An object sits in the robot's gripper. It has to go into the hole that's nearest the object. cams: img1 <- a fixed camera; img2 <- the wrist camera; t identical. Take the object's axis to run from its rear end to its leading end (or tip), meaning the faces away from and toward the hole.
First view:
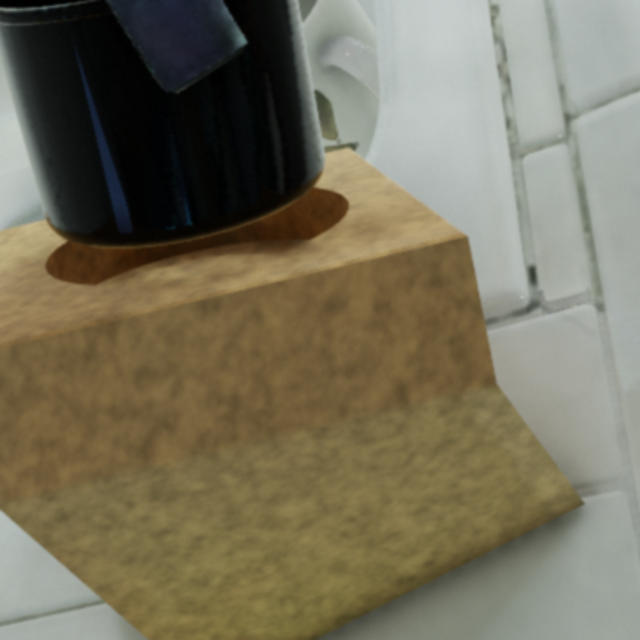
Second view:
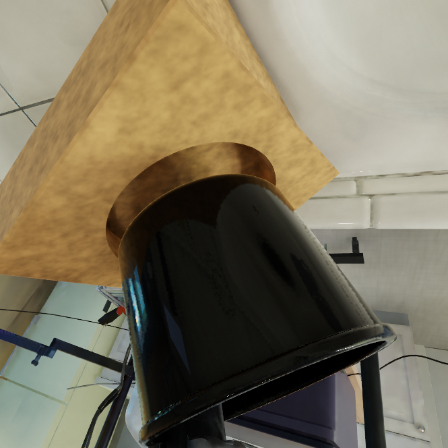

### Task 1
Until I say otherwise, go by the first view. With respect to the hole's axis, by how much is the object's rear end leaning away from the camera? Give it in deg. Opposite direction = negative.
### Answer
-3
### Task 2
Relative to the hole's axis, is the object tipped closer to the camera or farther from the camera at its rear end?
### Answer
closer
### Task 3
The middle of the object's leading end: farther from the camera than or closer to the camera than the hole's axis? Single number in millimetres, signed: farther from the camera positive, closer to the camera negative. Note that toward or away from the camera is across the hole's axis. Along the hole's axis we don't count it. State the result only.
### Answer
-0.6
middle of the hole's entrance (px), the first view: (195, 232)
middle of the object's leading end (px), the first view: (188, 203)
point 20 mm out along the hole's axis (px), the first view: (178, 156)
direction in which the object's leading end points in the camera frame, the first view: [0.23, 0.95, 0.21]
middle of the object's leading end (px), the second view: (202, 232)
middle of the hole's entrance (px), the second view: (196, 217)
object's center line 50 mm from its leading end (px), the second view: (254, 356)
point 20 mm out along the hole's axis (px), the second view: (215, 254)
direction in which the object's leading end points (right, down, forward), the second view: [-0.31, -0.72, 0.62]
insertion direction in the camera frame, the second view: [-0.35, -0.70, 0.63]
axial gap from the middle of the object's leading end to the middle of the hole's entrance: 8.0 mm
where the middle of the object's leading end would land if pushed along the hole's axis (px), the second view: (195, 218)
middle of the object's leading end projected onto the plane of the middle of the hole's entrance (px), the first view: (194, 233)
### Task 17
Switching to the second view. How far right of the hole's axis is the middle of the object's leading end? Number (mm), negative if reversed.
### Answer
-0.6
